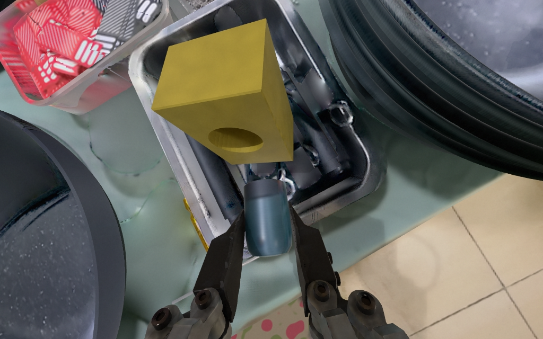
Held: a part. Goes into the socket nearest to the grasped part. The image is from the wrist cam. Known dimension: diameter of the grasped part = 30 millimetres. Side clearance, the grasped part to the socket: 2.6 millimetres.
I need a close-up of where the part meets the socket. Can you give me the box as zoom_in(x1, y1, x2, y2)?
zoom_in(130, 80, 340, 290)
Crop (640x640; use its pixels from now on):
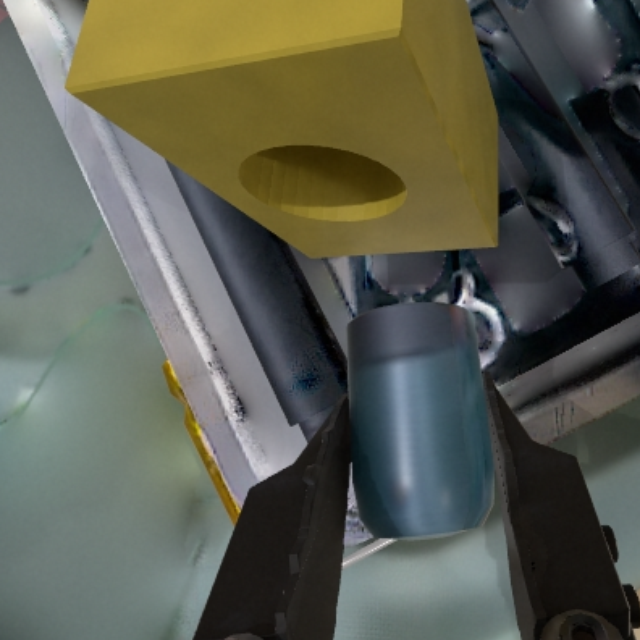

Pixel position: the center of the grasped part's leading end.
[410, 322]

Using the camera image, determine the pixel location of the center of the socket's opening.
[324, 188]

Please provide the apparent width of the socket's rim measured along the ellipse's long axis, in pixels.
170

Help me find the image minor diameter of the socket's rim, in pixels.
73

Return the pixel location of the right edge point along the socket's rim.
[406, 196]

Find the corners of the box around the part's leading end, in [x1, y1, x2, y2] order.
[346, 301, 473, 339]

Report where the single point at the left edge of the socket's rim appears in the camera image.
[239, 180]

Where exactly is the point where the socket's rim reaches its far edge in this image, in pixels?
[328, 220]

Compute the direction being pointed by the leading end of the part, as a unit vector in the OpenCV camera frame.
[-0.10, -0.93, 0.36]

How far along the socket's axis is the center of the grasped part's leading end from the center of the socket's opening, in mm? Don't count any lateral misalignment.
24.0 mm

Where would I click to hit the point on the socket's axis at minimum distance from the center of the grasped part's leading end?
[313, 297]

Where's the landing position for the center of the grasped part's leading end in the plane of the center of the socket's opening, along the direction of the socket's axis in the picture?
[414, 227]

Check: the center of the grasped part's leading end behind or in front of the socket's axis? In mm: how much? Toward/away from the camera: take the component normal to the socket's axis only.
17.2 mm behind

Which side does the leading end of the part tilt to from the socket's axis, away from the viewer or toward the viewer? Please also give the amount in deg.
5 degrees away

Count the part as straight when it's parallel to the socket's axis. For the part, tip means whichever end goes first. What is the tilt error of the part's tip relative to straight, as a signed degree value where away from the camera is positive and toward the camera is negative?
+5°
